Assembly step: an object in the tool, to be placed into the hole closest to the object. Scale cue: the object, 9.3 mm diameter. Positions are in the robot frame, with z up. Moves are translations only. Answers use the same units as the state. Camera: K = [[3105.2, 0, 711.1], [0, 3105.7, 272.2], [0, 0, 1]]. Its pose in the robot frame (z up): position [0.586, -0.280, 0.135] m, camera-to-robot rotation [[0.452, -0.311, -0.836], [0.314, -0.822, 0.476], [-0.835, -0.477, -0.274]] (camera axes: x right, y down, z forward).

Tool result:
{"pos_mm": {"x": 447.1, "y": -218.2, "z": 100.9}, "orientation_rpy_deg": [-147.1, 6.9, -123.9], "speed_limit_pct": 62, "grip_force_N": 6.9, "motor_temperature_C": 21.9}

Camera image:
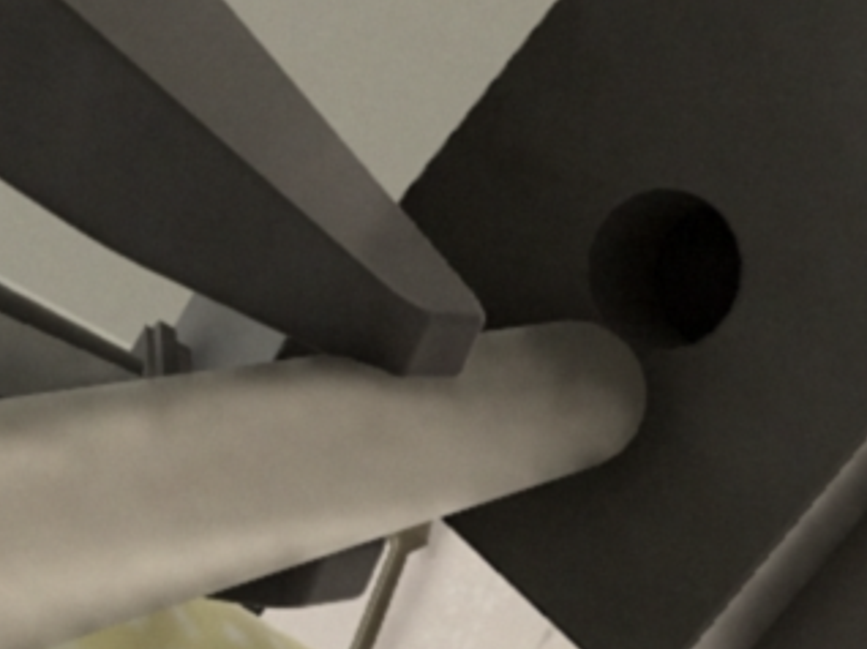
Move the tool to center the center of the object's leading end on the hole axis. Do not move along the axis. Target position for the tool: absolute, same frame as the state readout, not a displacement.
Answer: {"x": 452.1, "y": -210.8, "z": 101.8}
